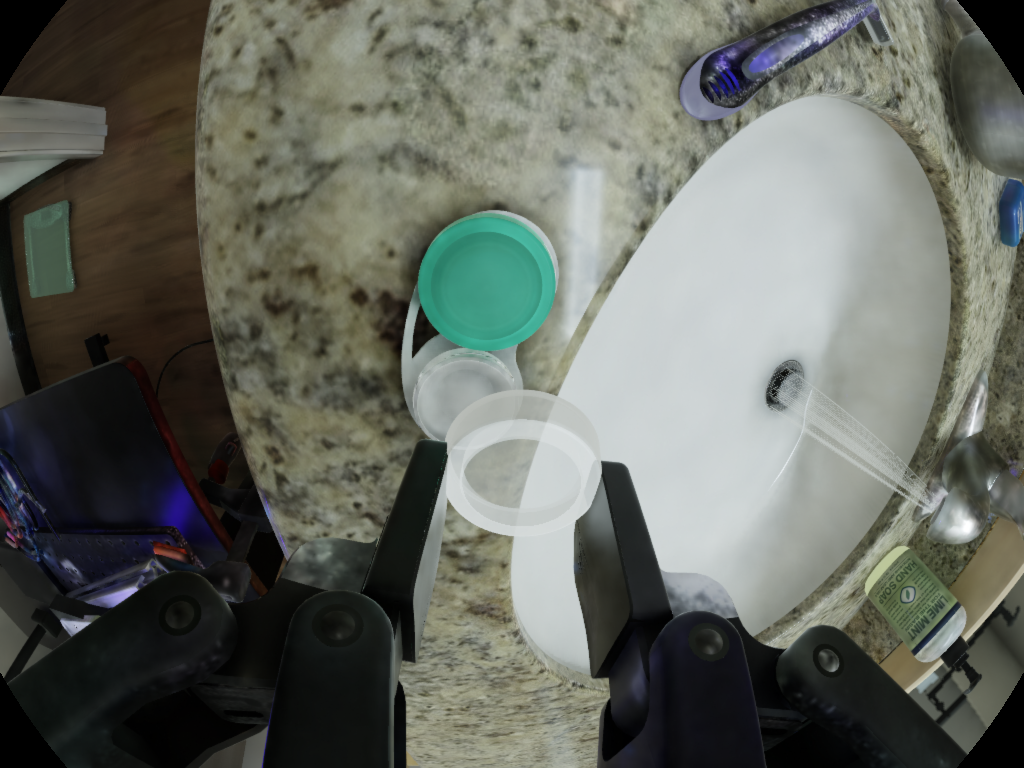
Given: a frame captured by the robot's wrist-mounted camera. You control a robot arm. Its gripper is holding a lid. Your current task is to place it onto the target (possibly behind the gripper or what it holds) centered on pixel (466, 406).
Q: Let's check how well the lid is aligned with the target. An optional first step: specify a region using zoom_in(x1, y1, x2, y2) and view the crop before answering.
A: zoom_in(280, 260, 630, 610)
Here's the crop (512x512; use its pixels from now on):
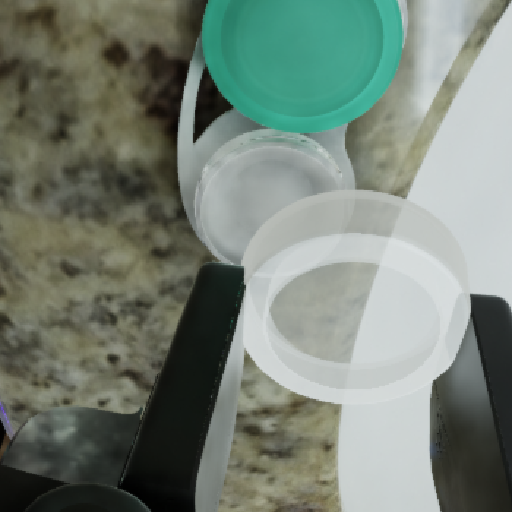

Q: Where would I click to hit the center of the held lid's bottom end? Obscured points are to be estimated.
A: (353, 288)

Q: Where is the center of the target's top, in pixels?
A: (272, 214)

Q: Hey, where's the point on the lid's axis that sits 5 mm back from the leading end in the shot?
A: (353, 312)

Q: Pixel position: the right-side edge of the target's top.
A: (349, 199)

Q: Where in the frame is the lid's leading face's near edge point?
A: (337, 189)

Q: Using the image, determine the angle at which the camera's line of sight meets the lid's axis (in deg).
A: 38.4

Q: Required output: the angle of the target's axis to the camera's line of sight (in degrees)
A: 27.8

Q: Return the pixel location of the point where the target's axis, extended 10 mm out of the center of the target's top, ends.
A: (275, 243)

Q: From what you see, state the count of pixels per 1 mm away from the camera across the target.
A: 5.1

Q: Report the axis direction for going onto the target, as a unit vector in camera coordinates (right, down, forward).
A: [-0.15, -0.41, 0.90]

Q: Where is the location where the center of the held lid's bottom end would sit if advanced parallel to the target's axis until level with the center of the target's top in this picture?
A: (330, 208)

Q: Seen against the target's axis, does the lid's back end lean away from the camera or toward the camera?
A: Away

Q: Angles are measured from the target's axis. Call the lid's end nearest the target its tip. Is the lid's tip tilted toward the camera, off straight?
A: Yes.

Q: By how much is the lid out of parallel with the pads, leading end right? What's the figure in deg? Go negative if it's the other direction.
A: 0.2

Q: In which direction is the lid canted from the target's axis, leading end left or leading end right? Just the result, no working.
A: Right

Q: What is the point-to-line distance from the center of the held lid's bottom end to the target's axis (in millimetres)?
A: 10
